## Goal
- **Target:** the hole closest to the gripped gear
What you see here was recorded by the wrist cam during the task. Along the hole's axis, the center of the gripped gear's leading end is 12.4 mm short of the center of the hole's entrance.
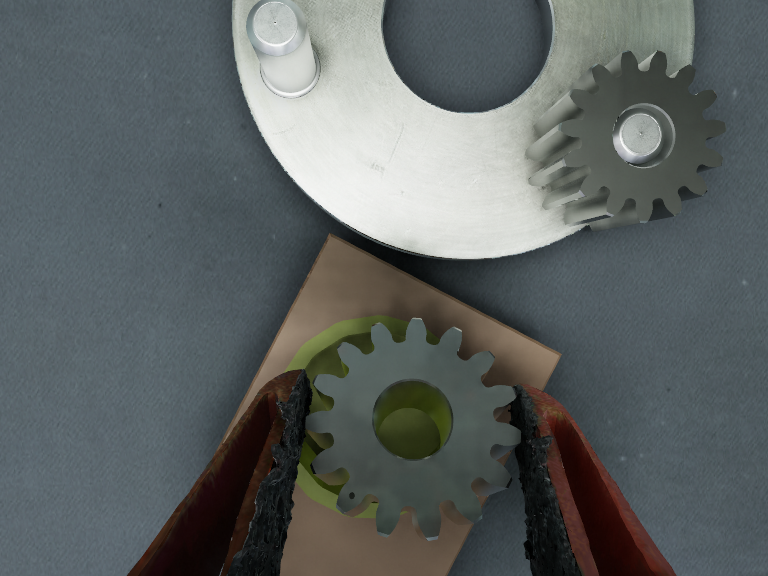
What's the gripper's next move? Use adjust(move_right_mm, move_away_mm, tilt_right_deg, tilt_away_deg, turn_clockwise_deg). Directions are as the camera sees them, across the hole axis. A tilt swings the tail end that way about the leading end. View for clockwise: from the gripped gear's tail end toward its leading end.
adjust(-7.1, -3.3, -2, 28, 0)
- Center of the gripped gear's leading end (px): (408, 439)
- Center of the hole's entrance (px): (375, 417)
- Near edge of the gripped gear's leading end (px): (389, 356)
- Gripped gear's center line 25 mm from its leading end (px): (412, 418)
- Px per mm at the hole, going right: 3.8
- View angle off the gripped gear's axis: 9 degrees
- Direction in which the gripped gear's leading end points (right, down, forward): [0.02, 0.44, 0.90]
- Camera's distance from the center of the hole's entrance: 13.5 cm
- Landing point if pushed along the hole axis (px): (404, 424)
